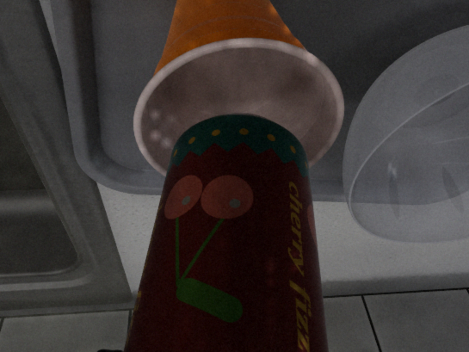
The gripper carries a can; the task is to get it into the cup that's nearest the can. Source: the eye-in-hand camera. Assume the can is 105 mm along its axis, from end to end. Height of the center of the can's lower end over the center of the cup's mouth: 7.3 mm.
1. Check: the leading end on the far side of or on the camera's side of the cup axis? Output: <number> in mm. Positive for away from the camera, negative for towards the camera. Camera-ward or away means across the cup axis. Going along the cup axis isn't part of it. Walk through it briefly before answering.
Leading end at (239, 152), cup at (240, 132)
Gap along the axis ≈ 7.3 mm
Pushed straight in, it lands at (238, 139)
Its miss has a component of 6.7 px away from the camera
Scale that way ≈ 1.55 px/mm
Offset = 6.7 / 1.55 = 4.3 mm
Answer: 4.3

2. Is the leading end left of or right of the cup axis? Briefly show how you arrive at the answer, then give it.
Leading end at (239, 152), cup at (240, 132)
Gap along the axis ≈ 7.3 mm
Pushed straight in, it lands at (238, 139)
Its miss has a component of 3.1 px left
Scale that way ≈ 2.25 px/mm
Offset = 3.1 / 2.25 = 1.4 mm
Answer: Left

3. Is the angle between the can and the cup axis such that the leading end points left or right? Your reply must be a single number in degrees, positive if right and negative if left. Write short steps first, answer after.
Leading end at (239, 152)
50 mm back along its center line: (232, 258)
If it were straight, that would be at (255, 260)
The difference has a component of 22.3 px left
At about 2.91 px/mm, that's 22.3 / 2.91 = 7.7 mm
Its tail end leans asin(7.7 / 50) = 9° that way, so its leading end points right
Answer: 9

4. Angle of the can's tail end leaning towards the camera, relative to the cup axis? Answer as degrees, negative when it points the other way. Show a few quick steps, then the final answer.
If it were straight, the can would be seen about 49° from end-on
It's seen about 47° from end-on
Its tail end leans 49 - 47 = 2° towards the camera, so its leading end points away from the camera
Answer: 2

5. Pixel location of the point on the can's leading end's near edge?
(233, 110)

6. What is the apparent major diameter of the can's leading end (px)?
109

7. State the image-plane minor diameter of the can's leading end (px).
75

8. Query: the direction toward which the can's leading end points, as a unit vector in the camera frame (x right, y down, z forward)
[0.08, -0.71, 0.70]
